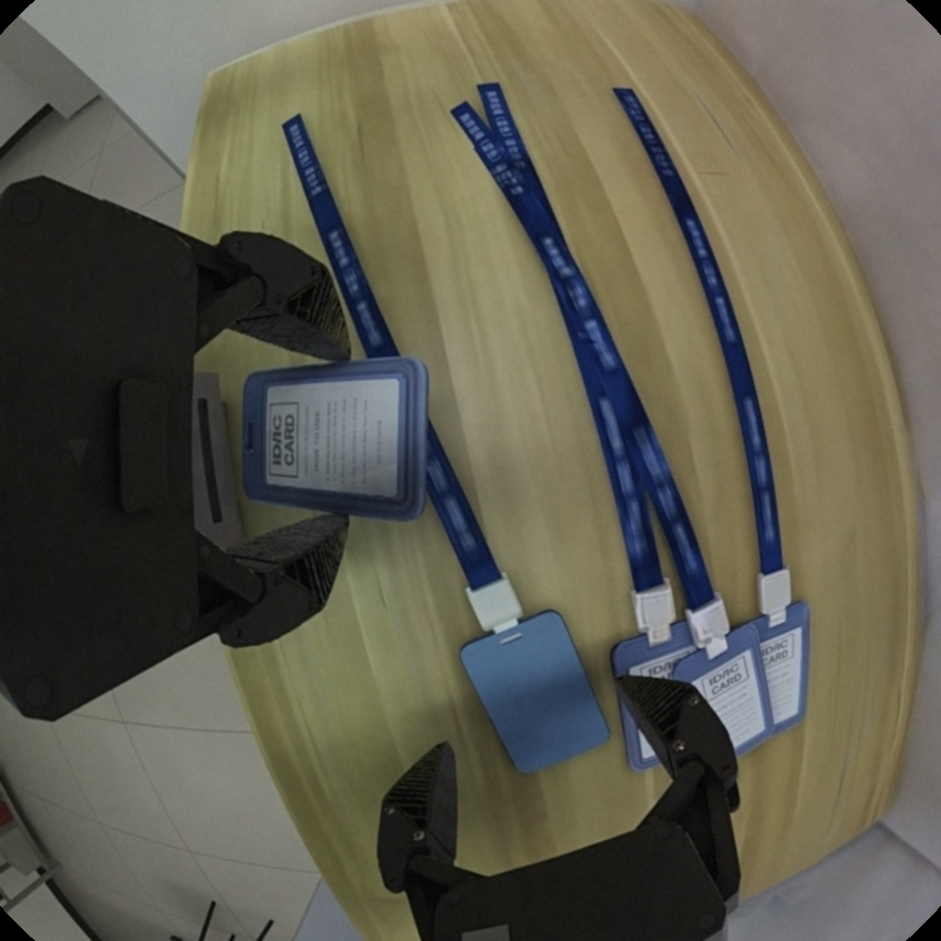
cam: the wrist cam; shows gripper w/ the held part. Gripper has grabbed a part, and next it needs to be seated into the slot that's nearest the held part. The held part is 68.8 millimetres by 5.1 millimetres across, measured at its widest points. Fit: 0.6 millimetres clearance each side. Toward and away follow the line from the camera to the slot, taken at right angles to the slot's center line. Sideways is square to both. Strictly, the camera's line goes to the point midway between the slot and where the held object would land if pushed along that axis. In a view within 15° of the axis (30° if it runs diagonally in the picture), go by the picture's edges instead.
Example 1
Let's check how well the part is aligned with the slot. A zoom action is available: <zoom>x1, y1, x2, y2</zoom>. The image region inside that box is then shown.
<zoom>100, 120, 530, 550</zoom>
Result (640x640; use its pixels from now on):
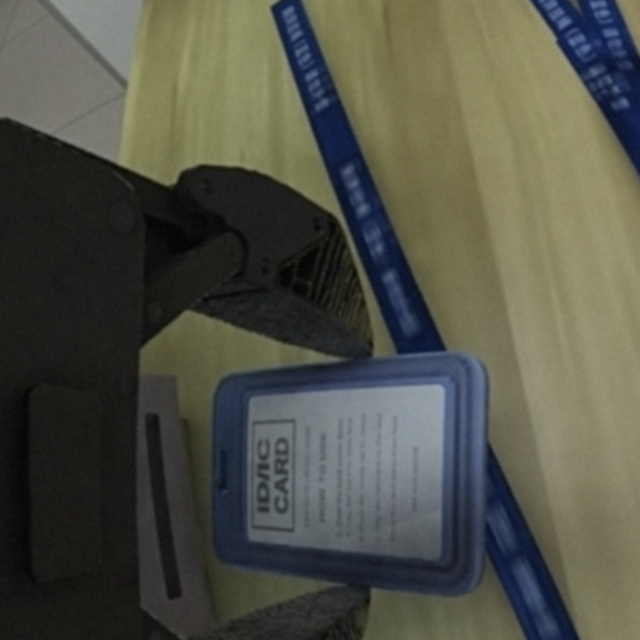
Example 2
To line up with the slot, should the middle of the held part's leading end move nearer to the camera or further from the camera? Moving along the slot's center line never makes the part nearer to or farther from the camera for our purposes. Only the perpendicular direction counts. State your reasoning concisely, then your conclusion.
Leading end at (214, 469), slot at (160, 504)
Gap along the axis ≈ 15.2 mm
Pushed straight in, it lands at (197, 480)
Its miss has a component of 44.1 px further from the camera
Scale that way ≈ 2.32 px/mm
Offset = 44.1 / 2.32 = 19.0 mm
=> nearer
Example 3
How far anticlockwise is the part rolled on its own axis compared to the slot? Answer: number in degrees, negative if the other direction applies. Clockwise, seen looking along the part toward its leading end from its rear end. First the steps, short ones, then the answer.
Across its leading end, its midline runs from (215, 552) to (217, 386)
Matched to the slot, that would run from (214, 552) to (218, 386)
So it's rolled about 1° anticlockwise
=> 1
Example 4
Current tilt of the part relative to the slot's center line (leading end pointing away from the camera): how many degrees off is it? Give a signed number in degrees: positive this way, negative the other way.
-5
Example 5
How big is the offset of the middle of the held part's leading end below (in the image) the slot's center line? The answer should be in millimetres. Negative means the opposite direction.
-0.1
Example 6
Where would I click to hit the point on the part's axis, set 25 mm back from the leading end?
(260, 470)
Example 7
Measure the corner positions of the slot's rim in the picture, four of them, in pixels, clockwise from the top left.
(144, 412), (158, 412), (183, 598), (167, 600)
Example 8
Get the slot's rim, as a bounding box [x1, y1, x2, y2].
[144, 412, 183, 600]
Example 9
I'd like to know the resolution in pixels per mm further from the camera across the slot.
2.4
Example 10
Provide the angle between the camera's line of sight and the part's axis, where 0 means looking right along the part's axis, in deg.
40
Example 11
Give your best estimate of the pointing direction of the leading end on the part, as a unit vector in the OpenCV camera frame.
[-0.94, -0.06, 0.35]
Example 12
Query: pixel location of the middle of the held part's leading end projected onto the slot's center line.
(175, 494)
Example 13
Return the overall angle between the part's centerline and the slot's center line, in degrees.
20
